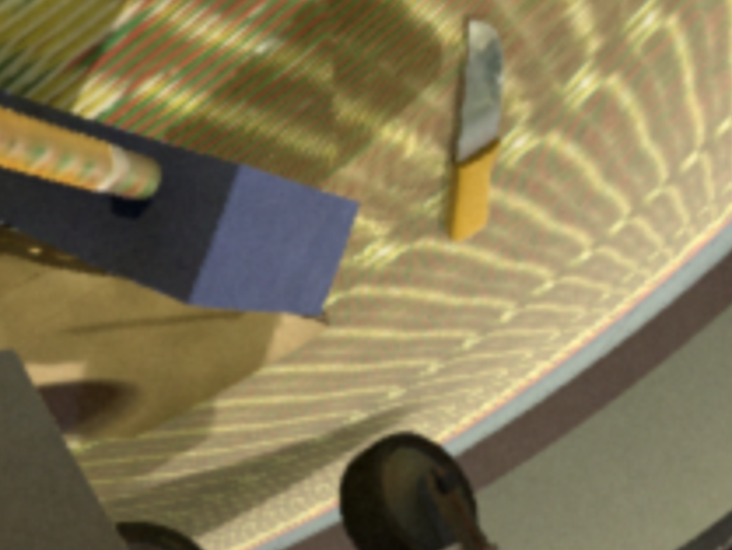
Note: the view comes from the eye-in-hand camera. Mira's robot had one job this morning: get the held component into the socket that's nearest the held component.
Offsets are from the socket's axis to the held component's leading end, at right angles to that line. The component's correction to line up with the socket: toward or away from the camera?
Away
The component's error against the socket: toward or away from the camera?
Toward
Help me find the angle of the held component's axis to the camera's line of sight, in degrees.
34 degrees
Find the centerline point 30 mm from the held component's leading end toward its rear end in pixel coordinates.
x=22, y=143
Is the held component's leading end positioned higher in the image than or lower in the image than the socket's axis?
higher
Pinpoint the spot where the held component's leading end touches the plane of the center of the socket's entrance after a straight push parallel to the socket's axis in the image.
x=154, y=181
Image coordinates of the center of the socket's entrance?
x=131, y=193
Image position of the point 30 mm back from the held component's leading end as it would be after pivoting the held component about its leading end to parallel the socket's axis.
x=21, y=140
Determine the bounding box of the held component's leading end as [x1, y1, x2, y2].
[126, 158, 163, 200]
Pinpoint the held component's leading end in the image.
x=145, y=179
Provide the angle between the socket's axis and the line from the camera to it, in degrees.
35 degrees
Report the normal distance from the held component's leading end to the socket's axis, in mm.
4.5 mm
